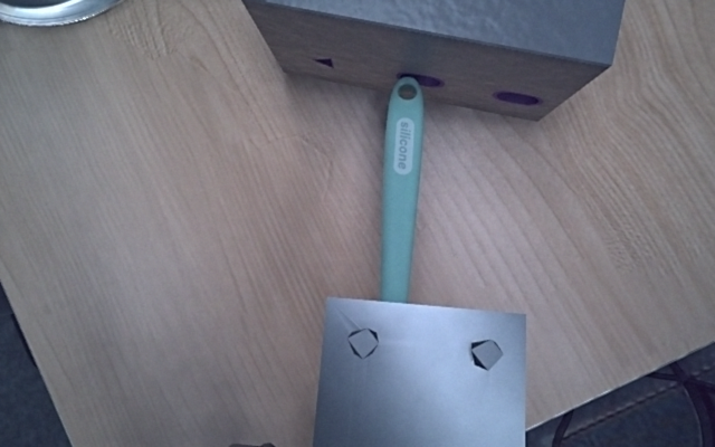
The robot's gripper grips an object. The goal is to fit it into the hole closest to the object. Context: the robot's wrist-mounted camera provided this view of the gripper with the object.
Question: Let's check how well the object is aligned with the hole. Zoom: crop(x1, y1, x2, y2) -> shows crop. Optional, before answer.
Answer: crop(320, 30, 490, 200)
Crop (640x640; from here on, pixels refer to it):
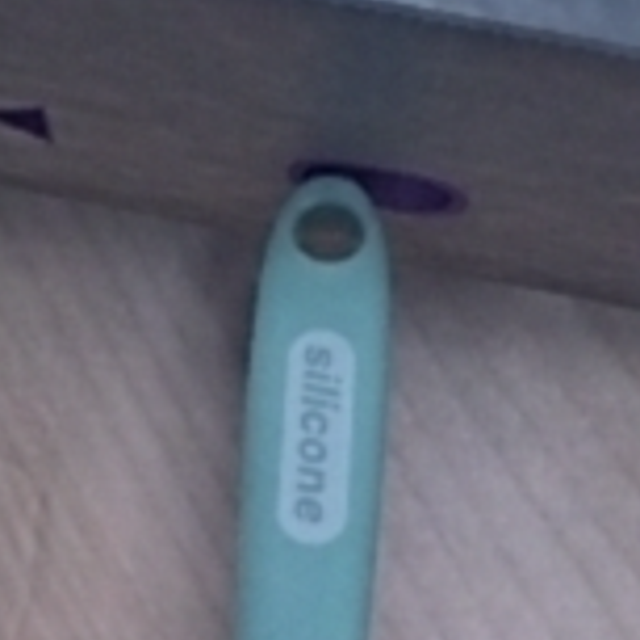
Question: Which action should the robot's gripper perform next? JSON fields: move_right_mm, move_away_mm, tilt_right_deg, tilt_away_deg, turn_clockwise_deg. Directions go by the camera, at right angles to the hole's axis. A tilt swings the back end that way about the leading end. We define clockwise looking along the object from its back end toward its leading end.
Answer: {"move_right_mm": 5.1, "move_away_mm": 0.1, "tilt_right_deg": -8, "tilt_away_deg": 14, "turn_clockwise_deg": 0}
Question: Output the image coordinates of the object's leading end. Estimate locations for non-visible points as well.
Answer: [331, 182]
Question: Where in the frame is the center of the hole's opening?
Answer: [377, 188]
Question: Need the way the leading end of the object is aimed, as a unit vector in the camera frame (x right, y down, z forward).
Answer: [0.09, -0.96, 0.27]
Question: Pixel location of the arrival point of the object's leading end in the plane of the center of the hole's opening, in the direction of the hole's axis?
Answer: [331, 179]
